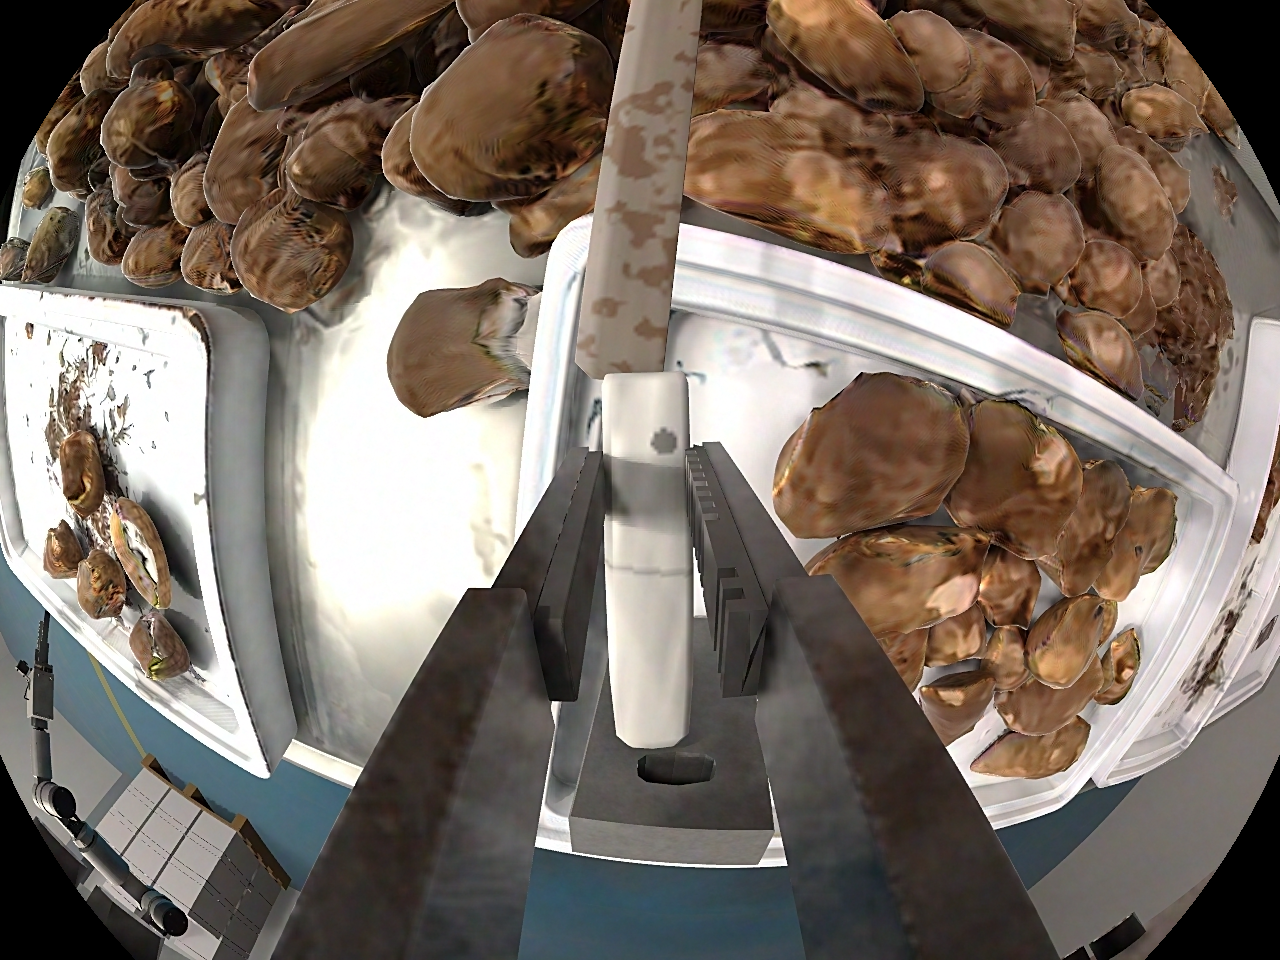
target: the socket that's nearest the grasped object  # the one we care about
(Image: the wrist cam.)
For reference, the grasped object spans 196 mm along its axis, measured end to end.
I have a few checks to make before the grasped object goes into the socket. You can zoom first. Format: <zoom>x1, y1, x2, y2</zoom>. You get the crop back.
<zoom>460, 510, 850, 900</zoom>
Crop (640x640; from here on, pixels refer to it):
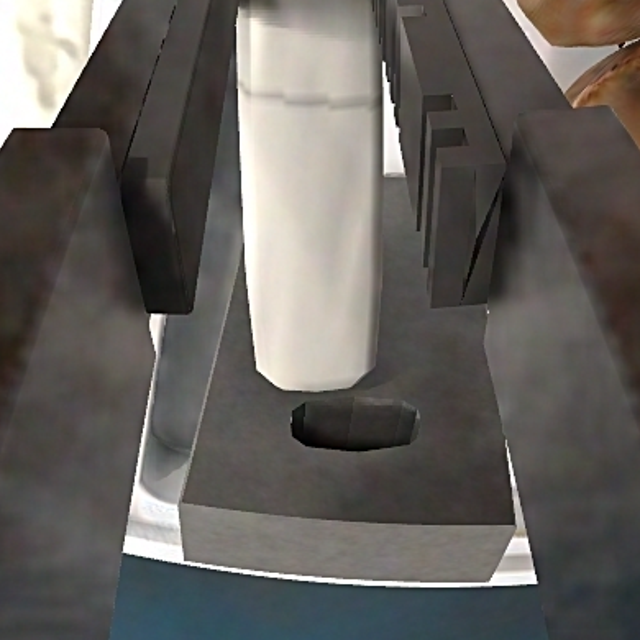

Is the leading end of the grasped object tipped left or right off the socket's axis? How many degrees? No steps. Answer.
Right, 4 deg

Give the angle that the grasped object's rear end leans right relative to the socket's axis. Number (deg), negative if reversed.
-4

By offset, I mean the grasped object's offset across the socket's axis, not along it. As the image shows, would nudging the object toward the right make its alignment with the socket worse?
No

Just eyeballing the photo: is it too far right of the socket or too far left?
It's too far left.
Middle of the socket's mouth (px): (356, 423)
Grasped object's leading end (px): (316, 382)
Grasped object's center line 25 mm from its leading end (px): (315, 275)
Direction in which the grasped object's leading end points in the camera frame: [0.02, 0.95, 0.30]
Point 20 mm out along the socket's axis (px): (368, 350)
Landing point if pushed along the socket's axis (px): (312, 419)
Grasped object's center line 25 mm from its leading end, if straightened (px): (326, 276)
